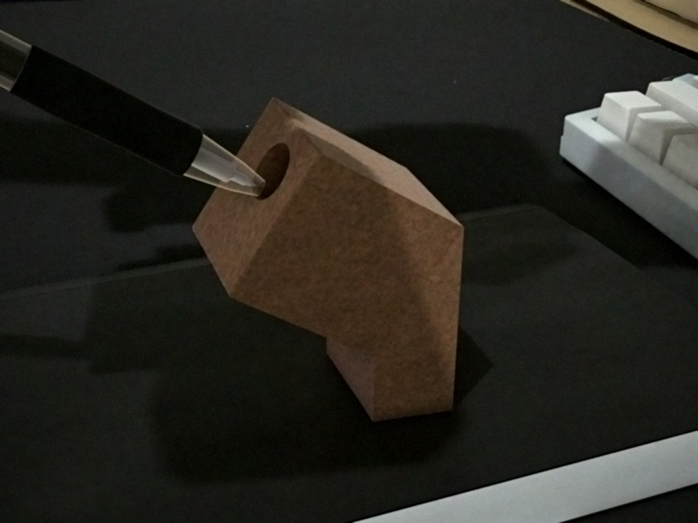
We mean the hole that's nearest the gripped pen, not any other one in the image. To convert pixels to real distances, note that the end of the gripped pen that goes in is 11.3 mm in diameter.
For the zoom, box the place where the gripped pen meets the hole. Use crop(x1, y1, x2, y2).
crop(110, 60, 330, 280)
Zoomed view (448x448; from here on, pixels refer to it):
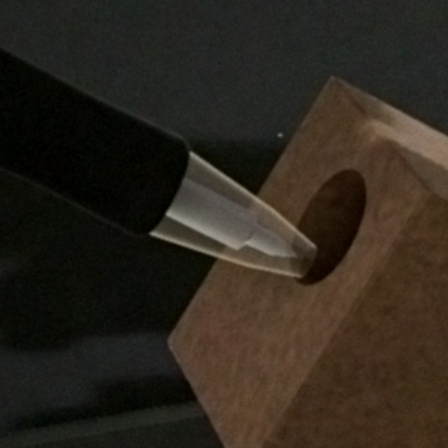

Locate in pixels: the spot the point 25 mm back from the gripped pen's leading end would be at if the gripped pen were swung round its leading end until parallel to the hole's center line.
(105, 164)

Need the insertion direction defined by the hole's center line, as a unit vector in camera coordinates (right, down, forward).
[0.77, 0.36, 0.53]

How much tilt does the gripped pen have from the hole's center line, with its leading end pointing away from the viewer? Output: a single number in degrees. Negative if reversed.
-10

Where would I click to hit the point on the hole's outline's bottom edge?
(300, 284)

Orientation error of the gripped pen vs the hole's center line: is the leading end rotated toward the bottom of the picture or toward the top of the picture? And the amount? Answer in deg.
down, 1°

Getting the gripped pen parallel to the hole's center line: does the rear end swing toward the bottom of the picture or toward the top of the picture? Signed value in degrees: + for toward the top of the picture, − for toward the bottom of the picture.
-1

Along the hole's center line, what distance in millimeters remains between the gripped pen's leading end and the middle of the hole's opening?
1 mm

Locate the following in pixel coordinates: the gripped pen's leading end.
(307, 261)

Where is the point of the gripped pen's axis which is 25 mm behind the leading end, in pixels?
(95, 155)

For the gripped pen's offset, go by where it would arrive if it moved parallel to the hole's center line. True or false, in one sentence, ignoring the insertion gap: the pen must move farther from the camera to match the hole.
True, it must move farther from the camera.

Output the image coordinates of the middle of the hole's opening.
(327, 227)
